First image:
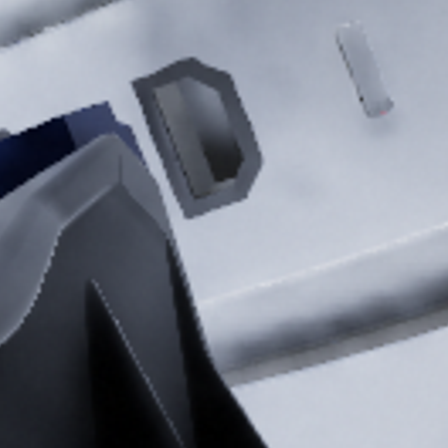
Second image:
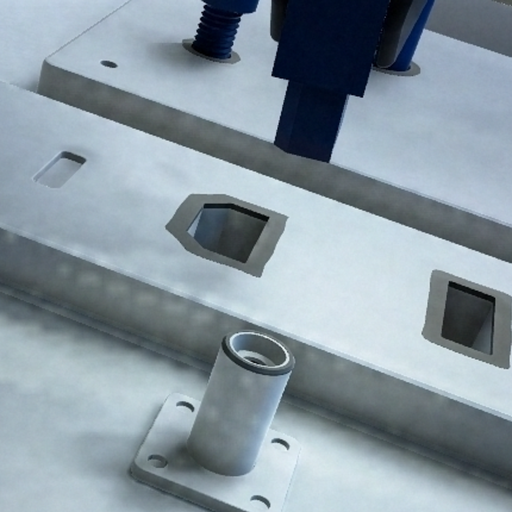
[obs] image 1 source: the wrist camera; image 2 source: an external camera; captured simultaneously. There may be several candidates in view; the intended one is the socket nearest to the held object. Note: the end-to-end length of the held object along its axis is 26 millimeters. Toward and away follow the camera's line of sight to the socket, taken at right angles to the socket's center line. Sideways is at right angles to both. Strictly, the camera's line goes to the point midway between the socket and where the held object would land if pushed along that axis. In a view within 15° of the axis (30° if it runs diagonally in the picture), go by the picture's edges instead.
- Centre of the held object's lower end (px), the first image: (122, 176)
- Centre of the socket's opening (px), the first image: (199, 135)
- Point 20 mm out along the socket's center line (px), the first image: (154, 161)
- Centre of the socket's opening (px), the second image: (227, 228)
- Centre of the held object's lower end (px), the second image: (307, 136)
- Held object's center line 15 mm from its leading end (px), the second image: (334, 31)
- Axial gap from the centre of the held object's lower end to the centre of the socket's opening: 17.1 mm
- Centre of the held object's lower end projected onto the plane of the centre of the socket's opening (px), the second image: (270, 241)
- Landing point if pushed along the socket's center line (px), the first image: (164, 153)
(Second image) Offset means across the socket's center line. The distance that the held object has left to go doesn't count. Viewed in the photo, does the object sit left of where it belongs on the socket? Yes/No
No
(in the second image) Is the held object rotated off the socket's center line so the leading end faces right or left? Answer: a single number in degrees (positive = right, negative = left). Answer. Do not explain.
5
